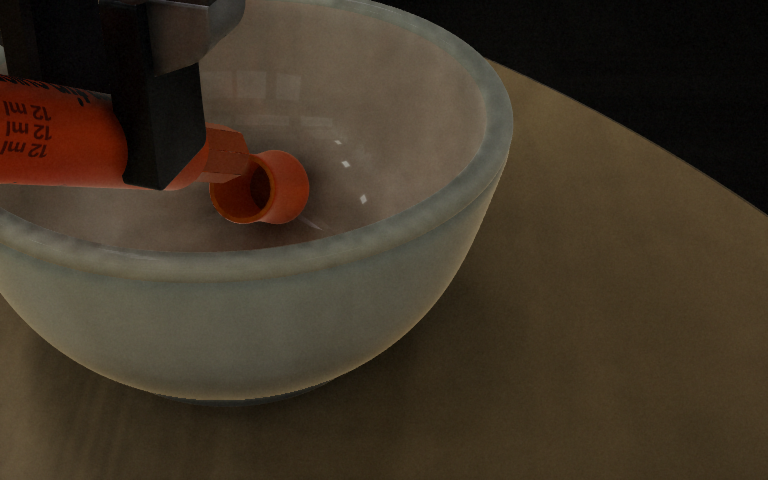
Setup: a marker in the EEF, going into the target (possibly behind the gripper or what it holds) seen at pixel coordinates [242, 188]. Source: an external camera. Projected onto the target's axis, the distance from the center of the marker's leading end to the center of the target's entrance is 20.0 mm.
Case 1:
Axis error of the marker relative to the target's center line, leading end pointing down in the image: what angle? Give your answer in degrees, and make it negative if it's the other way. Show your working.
Leading end at (222, 154)
50 mm back along its center line: (116, 142)
If it were straight, that would be at (131, 151)
The difference has a component of 9.0 px up in the image
At about 5.15 px/mm, that's 9.0 / 5.15 = 1.7 mm
Its tail end leans asin(1.7 / 50) = 2° that way, so its leading end points down in the image
So: +2
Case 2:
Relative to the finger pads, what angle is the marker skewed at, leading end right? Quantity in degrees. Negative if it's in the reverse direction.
0
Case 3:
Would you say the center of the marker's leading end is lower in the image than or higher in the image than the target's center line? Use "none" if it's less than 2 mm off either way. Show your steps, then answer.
Leading end at (222, 154), target at (242, 188)
Gap along the axis ≈ 20.0 mm
Pushed straight in, it lands at (251, 155)
Its miss has a component of 33.2 px up in the image
Scale that way ≈ 4.04 px/mm
Offset = 33.2 / 4.04 = 8.2 mm
So: higher
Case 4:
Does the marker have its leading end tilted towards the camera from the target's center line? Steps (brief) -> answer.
Leading end at (222, 154)
50 mm back along its center line: (116, 142)
If it were straight, that would be at (131, 151)
The difference has a component of 15.3 px away from the camera
At about 4.76 px/mm, that's 15.3 / 4.76 = 3.2 mm
Its tail end leans asin(3.2 / 50) = 4° that way, so its leading end points towards the camera
So: yes
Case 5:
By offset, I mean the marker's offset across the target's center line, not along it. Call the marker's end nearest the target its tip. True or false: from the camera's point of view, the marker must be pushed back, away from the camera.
True
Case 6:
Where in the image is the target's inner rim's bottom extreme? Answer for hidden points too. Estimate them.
(242, 218)
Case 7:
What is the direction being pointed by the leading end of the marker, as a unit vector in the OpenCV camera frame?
[0.29, -0.02, 0.96]
